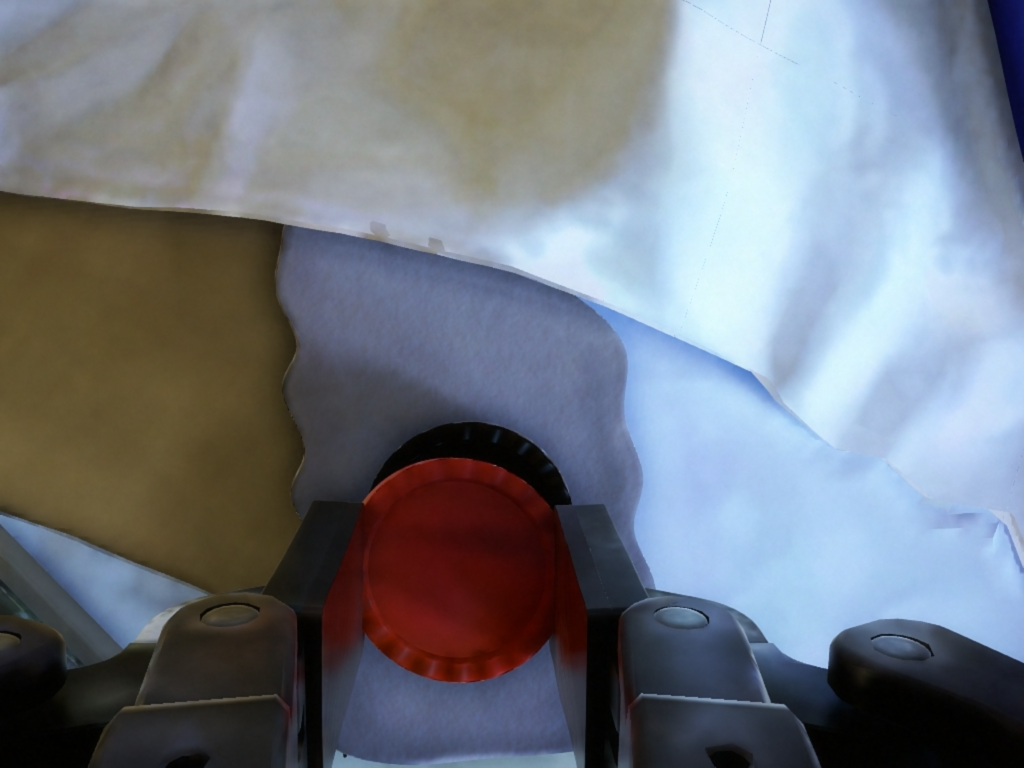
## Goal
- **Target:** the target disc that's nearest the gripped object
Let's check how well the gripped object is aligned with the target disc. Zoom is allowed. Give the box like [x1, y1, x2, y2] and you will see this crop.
[290, 270, 760, 740]
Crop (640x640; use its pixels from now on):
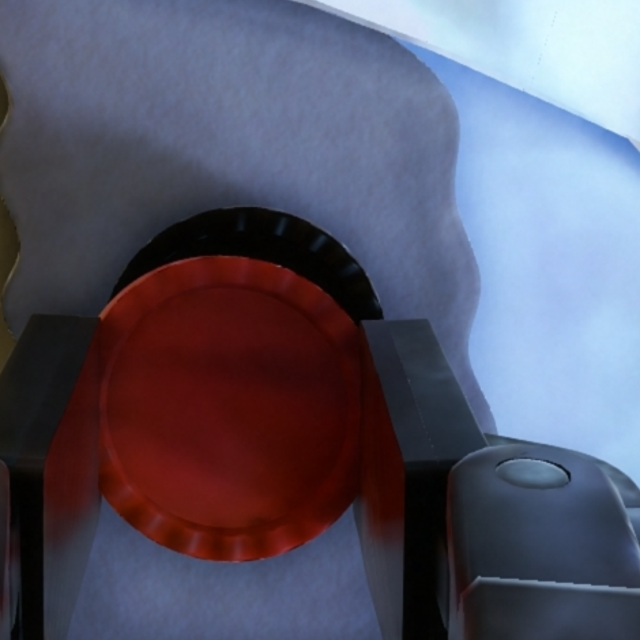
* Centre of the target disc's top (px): [244, 349]
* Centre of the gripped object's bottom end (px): [222, 401]
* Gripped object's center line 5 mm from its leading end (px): [221, 409]
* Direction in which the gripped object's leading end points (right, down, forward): [-0.05, 0.04, 1.00]

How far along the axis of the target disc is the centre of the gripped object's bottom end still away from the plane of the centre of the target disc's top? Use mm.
Can't tell exactly from nearly end-on: about 0 to 10 mm. A side view would help.
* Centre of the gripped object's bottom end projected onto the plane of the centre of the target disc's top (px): [222, 392]
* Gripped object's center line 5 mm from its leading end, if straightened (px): [221, 413]

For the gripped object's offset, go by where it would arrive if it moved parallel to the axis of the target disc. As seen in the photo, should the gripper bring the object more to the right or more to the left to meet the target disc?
It should bring it more to the right.

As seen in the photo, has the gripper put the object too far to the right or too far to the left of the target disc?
It has put it too far to the left.

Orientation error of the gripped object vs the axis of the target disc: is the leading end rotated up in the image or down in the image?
Down

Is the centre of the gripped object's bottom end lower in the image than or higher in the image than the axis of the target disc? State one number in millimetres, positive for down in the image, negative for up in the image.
+4.8

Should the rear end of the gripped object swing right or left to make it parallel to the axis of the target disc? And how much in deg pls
Left, 0.4°
